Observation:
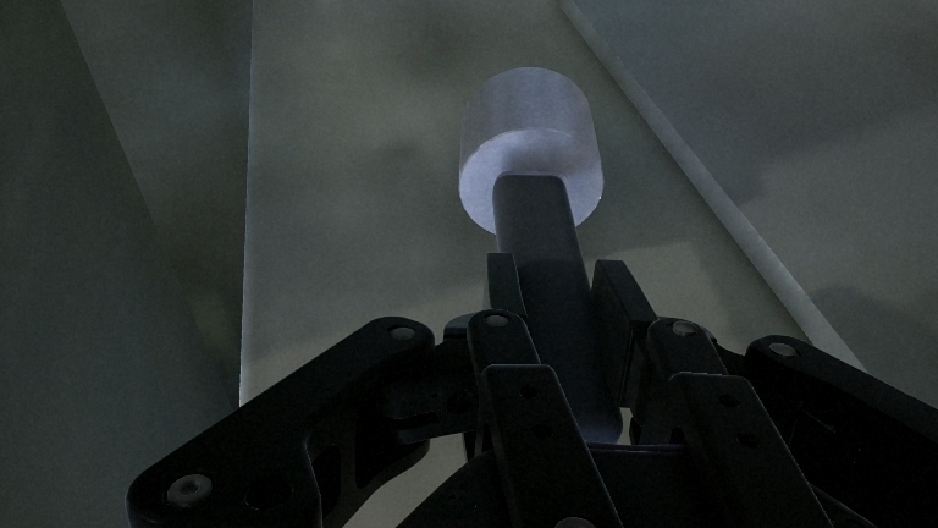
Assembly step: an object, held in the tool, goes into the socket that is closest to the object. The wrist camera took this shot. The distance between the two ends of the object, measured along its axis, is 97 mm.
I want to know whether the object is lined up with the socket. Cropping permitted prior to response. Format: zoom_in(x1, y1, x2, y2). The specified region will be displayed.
zoom_in(300, 80, 660, 440)
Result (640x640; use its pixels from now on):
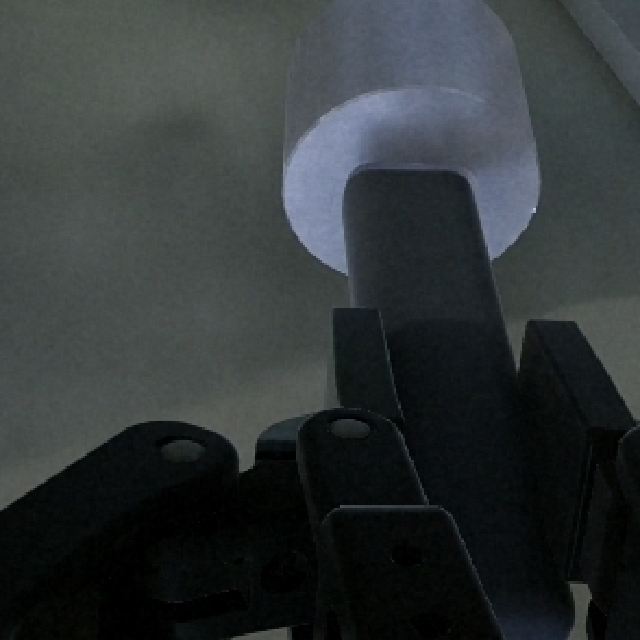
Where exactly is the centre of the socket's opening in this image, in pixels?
[410, 195]
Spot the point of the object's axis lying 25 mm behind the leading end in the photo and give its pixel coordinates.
[419, 277]
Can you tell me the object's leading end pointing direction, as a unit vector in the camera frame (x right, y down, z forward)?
[-0.04, -0.70, 0.71]
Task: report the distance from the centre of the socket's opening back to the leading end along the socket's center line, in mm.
10.5 mm
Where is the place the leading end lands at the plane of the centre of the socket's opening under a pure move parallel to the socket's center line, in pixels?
[401, 154]
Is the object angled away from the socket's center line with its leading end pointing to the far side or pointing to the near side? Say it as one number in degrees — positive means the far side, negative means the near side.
1
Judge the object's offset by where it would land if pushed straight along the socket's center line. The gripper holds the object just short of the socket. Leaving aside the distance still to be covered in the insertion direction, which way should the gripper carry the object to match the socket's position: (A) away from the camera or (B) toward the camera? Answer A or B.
A
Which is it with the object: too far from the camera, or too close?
Too close to the camera, 10.6 mm.
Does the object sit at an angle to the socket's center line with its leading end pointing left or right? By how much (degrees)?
left, 4°
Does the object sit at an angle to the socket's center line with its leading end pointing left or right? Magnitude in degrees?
left, 4°
